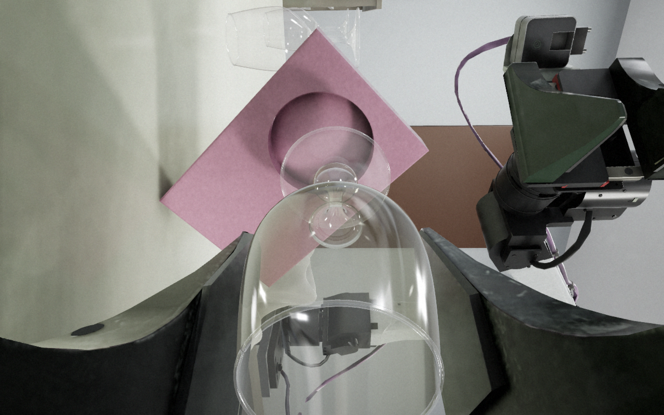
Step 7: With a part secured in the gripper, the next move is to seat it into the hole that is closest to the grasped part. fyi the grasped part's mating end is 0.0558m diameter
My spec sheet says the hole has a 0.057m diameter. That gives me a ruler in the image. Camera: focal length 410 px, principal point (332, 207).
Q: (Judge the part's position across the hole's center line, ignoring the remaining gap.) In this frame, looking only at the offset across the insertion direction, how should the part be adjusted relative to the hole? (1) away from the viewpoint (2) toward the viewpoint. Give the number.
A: 2

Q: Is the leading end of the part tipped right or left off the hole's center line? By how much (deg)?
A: left, 1 degree

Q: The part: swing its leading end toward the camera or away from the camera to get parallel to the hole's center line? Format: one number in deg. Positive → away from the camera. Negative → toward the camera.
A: 1

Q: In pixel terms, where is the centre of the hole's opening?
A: (320, 146)

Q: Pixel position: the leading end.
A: (335, 179)

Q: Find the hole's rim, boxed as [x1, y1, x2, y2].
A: [267, 91, 373, 194]

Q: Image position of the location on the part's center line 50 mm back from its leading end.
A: (335, 228)

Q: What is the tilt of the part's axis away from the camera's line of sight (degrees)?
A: 23 degrees

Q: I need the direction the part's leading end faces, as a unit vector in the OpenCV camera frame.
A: [0.00, -0.45, 0.89]

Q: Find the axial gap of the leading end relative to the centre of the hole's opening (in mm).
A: 19.1 mm

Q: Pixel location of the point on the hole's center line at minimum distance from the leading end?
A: (319, 157)

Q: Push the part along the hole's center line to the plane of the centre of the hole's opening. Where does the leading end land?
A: (335, 166)
